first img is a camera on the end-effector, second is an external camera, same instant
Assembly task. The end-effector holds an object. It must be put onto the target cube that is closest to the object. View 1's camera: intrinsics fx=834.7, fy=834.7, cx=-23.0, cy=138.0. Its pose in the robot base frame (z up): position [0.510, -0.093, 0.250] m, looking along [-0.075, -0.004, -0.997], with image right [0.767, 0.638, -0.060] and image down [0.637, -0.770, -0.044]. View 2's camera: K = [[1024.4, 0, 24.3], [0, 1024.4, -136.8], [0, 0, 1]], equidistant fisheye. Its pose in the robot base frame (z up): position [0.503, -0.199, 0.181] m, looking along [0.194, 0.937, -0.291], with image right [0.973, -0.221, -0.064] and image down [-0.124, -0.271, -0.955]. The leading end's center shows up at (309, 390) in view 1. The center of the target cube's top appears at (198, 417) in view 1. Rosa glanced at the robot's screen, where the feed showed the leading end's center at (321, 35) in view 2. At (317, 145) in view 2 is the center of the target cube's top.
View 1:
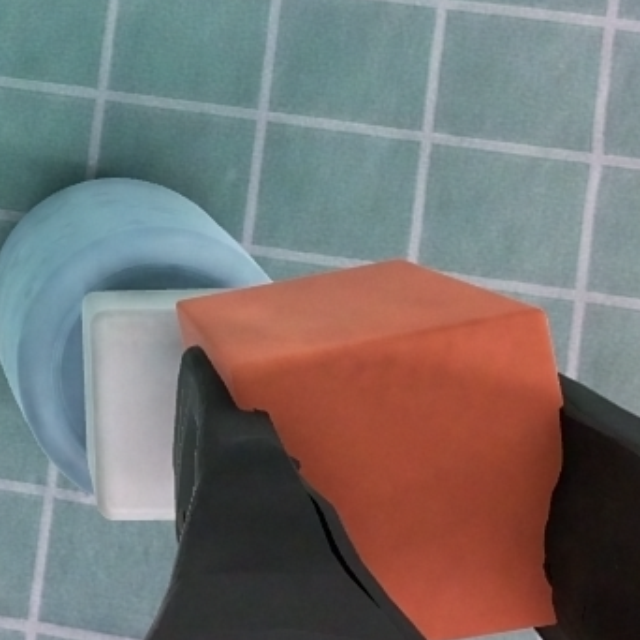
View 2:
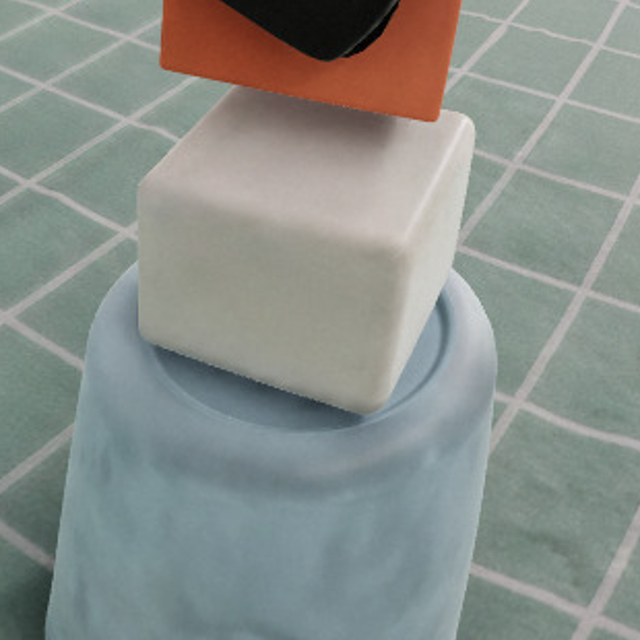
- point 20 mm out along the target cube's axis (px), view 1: (228, 459)
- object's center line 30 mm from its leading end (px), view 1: (398, 473)
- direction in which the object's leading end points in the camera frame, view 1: [0.05, -0.02, 1.00]
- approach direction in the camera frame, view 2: [0.06, 0.95, 0.29]
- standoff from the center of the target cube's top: 7 mm
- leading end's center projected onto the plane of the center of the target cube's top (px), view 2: (319, 79)
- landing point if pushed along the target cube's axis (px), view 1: (295, 379)
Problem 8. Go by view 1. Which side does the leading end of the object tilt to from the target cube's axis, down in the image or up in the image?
up
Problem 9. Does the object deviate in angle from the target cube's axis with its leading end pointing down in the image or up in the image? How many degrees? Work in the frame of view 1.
up, 4 deg
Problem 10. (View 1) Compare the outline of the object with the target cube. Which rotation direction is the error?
Counterclockwise
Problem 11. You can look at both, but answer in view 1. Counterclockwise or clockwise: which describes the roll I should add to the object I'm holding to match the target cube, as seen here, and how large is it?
Clockwise, 10°.
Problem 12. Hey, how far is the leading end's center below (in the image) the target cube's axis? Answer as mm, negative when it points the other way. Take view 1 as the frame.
-6
